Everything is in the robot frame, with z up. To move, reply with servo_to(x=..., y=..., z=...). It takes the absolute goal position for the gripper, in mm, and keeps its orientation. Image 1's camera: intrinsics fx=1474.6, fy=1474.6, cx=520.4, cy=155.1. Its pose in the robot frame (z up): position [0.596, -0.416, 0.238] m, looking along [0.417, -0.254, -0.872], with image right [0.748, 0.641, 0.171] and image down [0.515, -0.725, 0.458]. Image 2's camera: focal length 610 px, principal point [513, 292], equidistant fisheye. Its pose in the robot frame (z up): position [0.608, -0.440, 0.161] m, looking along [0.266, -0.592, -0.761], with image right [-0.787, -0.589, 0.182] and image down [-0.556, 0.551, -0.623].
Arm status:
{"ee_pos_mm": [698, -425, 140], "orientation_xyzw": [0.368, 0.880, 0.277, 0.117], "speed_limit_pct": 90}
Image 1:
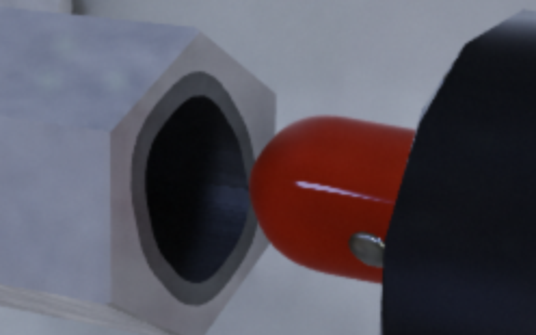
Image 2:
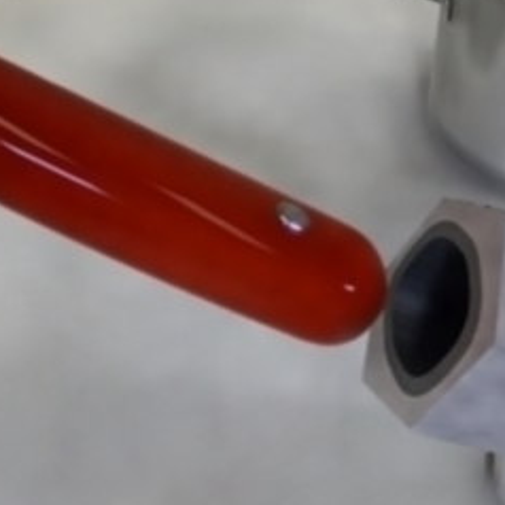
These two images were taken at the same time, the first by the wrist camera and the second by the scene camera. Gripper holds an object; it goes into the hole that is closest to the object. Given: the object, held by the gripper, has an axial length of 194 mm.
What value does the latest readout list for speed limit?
90%

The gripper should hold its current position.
servo_to(x=698, y=-425, z=140)

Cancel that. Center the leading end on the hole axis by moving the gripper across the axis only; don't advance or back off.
servo_to(x=696, y=-426, z=143)
